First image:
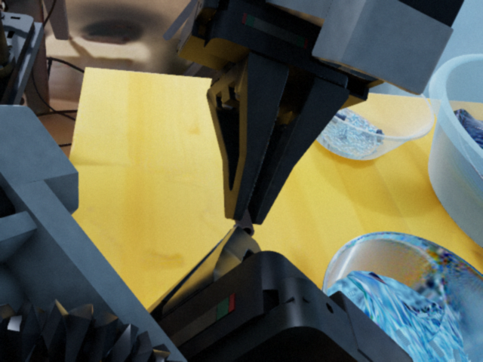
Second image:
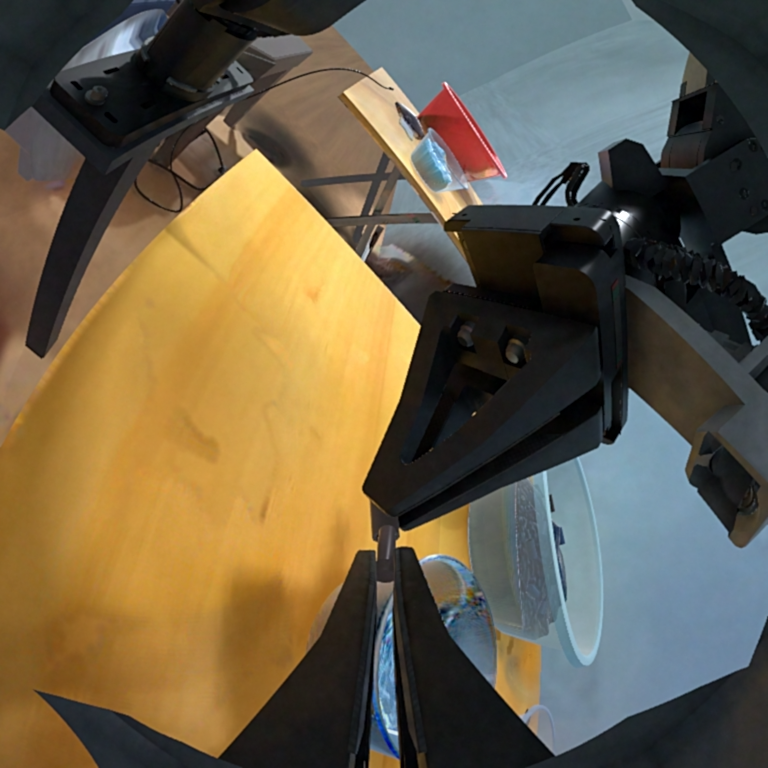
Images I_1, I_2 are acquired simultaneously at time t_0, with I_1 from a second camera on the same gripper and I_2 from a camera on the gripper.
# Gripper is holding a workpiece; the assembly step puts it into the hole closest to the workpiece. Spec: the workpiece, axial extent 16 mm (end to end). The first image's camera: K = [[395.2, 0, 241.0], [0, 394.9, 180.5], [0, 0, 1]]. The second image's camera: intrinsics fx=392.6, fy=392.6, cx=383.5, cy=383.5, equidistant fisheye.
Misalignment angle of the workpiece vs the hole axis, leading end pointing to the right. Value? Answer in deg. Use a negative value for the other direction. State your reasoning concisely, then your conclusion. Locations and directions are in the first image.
Leading end at (237, 227)
10 mm back along its center line: (236, 240)
If it were straight, that would be at (240, 241)
The difference has a component of 3.8 px to the left
At about 2.12 px/mm, that's 3.8 / 2.12 = 1.8 mm
Its rear end leans asin(1.8 / 10) = 10° that way, so its leading end points to the right
=> +10

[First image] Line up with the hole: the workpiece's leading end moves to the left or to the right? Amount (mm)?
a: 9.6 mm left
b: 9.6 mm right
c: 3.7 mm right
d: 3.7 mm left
c

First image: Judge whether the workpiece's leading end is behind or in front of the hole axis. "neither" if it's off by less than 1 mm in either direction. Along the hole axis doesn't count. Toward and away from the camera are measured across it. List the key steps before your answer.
The first image: leading end at (237, 227), hole at (246, 232)
The second image: leading end at (387, 530), hole at (386, 537)
Let g be the gap along the axis, d the offset away from the first image's camera, and s the offset to the right in the first image
s ≈ -3.7 mm
In the first image it looks -3.5 mm out along the axis: 0.67 g + 0.75 d + 0.01 s = -3.5
In the second image it looks 0.6 mm across the axis (right is positive): -0.58 d + 0.81 s = 0.6
Solving: g = 1.8 mm, d = -6.2 mm
=> in front
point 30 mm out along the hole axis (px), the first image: (256, 276)
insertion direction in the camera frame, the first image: [-0.14, -0.54, 0.83]
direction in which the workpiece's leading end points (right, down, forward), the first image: [0.04, -0.52, 0.86]
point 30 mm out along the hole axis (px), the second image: (392, 631)
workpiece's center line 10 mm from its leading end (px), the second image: (385, 558)
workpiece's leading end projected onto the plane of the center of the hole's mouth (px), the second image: (387, 524)
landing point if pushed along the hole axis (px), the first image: (236, 225)
